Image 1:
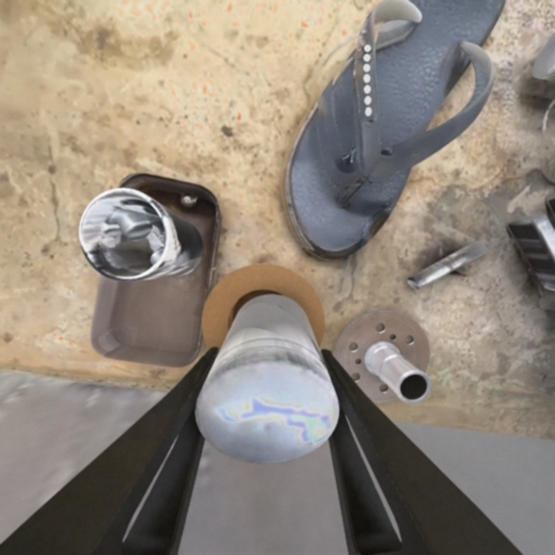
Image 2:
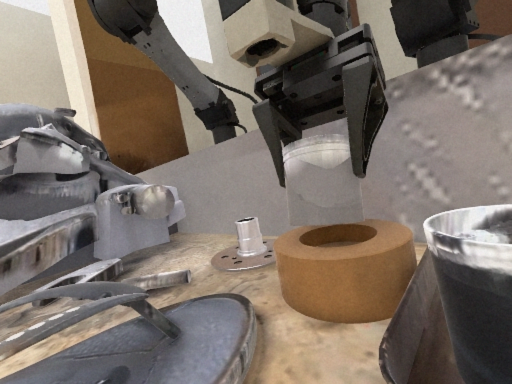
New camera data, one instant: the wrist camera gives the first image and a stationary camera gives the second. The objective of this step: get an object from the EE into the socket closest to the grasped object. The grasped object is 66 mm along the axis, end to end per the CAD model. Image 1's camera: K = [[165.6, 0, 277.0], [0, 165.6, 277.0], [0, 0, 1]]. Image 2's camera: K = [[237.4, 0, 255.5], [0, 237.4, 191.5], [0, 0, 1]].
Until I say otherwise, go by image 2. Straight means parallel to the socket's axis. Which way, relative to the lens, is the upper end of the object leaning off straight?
Away from the lens
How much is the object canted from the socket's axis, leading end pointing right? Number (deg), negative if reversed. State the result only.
-3
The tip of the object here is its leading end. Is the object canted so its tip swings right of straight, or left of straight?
Left
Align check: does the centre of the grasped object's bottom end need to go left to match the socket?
No
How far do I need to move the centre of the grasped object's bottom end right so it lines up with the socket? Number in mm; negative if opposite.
7
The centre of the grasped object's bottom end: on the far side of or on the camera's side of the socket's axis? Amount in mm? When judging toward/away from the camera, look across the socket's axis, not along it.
2 mm to the far side
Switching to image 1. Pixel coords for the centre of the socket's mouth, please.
x=263, y=325
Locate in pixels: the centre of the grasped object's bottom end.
x=271, y=330
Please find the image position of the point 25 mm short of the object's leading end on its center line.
x=271, y=354
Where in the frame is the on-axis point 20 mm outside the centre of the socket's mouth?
x=261, y=337
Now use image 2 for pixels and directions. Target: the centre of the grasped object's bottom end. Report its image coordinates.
x=325, y=223
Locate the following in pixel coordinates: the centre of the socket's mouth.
x=336, y=234
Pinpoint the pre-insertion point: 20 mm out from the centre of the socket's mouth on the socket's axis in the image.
x=332, y=209
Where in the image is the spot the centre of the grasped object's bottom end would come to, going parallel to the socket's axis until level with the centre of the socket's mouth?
x=327, y=234
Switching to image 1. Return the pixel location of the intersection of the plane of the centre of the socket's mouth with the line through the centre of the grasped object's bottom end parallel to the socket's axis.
x=271, y=325
